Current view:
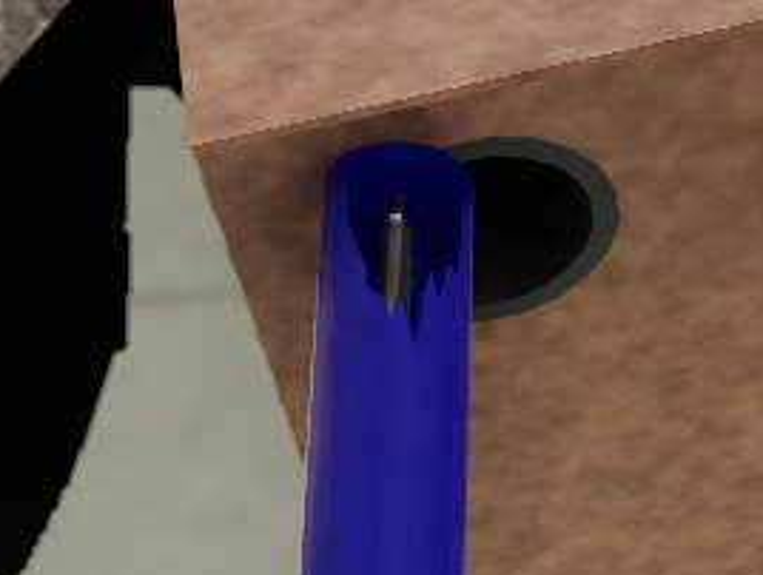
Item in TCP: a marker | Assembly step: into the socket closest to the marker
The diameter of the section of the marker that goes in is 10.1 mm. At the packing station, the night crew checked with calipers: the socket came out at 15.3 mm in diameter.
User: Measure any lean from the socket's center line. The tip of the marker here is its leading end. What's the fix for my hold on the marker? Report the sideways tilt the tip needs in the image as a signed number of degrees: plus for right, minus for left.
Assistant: -9°
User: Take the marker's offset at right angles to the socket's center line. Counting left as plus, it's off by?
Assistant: 5 mm
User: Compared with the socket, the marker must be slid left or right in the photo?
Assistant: Right
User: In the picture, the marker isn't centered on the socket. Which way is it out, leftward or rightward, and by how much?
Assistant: Leftward, 5 mm
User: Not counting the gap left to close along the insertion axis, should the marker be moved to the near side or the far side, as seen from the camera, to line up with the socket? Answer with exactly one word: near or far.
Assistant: far
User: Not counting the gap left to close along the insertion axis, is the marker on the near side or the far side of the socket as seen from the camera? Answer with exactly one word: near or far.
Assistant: near
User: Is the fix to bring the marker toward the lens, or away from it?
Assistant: Away from the lens, 7 mm.
